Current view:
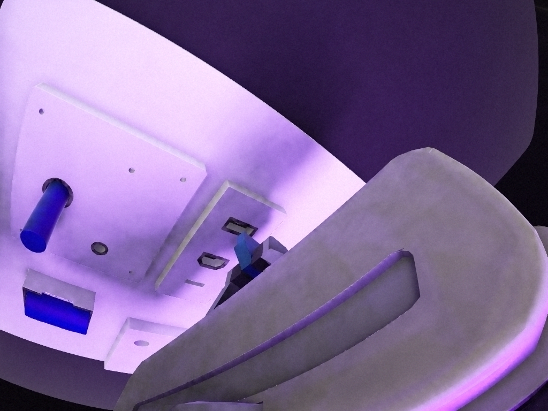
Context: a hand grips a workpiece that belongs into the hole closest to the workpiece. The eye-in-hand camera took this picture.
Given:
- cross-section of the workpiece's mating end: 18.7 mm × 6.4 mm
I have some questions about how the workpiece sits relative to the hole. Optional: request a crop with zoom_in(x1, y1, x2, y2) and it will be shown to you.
zoom_in(180, 210, 280, 310)
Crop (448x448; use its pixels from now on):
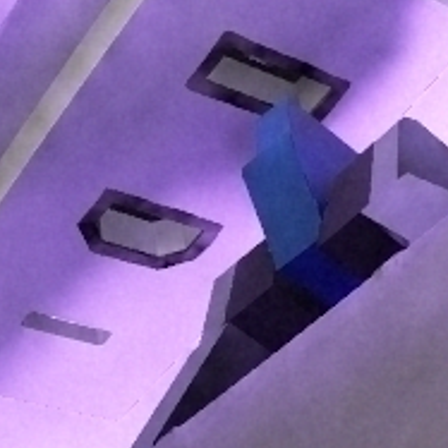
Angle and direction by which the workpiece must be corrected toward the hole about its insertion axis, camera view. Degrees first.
11° counterclockwise
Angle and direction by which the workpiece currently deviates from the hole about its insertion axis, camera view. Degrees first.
11° clockwise
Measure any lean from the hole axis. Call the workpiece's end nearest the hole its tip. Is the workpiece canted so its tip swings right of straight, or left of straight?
Right
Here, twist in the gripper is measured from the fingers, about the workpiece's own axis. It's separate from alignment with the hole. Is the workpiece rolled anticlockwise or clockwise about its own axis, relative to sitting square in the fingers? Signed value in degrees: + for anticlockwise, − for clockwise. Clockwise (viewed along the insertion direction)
-3
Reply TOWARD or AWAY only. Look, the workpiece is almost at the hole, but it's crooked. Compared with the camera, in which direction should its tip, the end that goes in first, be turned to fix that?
TOWARD
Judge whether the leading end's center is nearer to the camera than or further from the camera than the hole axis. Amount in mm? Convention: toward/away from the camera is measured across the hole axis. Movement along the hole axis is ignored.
further, 2 mm
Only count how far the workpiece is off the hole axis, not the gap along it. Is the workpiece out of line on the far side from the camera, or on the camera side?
On the far side from the camera, 2 mm.
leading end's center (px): (316, 145)
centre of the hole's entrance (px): (270, 85)
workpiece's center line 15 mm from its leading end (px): (323, 211)
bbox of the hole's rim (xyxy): [203, 46, 334, 120]
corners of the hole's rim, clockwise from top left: (231, 46), (334, 88), (306, 120), (203, 81)
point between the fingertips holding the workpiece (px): (352, 222)
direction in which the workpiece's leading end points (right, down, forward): [-0.13, -0.48, 0.87]
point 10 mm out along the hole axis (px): (284, 130)
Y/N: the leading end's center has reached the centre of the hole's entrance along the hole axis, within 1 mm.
no
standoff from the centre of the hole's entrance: 12 mm
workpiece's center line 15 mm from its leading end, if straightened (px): (341, 221)
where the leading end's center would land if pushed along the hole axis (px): (297, 88)
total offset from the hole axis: 5 mm
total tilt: 13°
